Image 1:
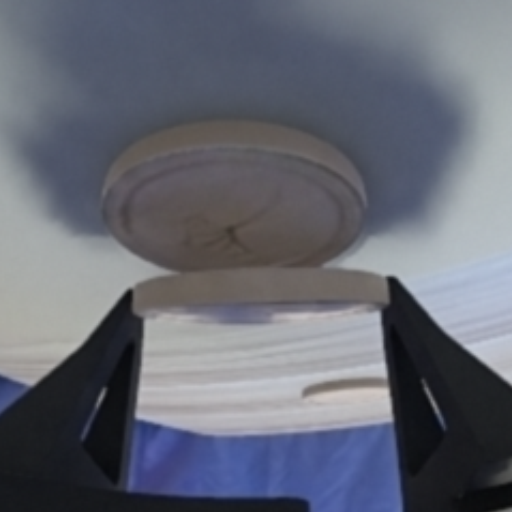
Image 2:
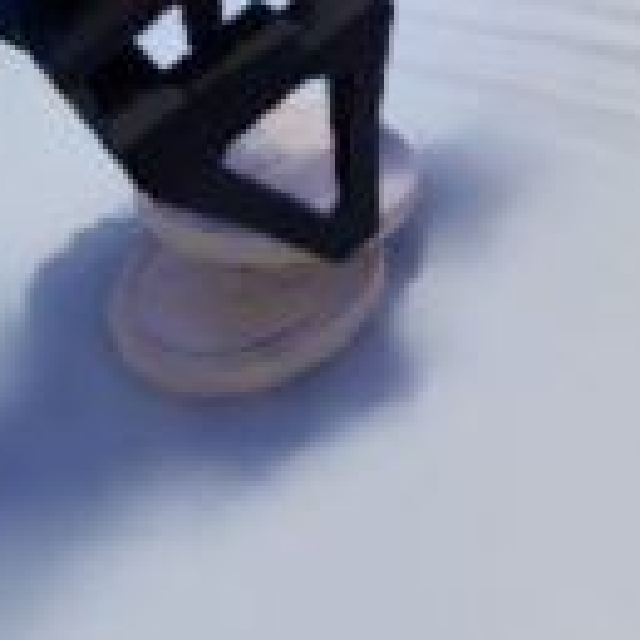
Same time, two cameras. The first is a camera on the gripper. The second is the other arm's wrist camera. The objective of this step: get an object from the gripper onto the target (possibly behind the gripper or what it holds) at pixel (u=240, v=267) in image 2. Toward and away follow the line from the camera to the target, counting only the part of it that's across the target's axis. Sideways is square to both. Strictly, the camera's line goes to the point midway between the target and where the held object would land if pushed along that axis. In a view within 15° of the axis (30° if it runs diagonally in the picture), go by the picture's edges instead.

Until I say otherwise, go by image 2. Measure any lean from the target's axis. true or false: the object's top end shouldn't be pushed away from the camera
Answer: true

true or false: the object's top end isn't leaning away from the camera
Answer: false

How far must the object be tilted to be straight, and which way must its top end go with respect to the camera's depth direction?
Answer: 6 degrees, top end toward the camera

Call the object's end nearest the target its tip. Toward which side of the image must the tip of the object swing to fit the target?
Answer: Right

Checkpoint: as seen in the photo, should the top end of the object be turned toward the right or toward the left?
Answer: left

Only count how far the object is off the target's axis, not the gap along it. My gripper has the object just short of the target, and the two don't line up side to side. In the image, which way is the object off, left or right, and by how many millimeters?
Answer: Right, 15.1 mm

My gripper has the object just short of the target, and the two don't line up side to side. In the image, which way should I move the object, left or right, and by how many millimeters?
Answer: Left, 15.1 mm

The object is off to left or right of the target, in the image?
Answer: Right

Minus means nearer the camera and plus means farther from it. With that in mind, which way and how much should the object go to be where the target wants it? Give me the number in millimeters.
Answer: -12.6 mm

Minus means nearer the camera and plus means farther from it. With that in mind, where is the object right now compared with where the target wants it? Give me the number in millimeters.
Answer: +12.6 mm

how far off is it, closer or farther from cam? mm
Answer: farther, 12.6 mm
